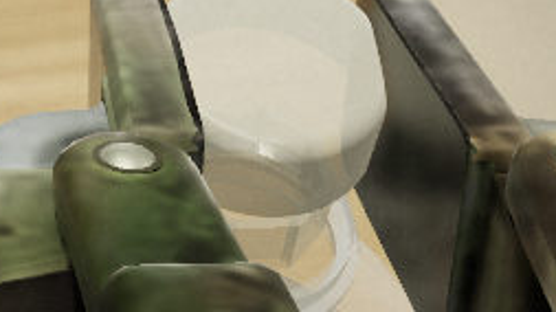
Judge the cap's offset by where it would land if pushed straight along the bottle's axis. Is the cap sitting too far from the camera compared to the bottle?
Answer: No

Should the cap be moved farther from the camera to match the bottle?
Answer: Yes

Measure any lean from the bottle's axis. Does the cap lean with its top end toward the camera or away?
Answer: toward

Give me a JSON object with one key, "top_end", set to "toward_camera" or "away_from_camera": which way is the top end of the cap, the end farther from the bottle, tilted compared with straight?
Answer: {"top_end": "toward_camera"}
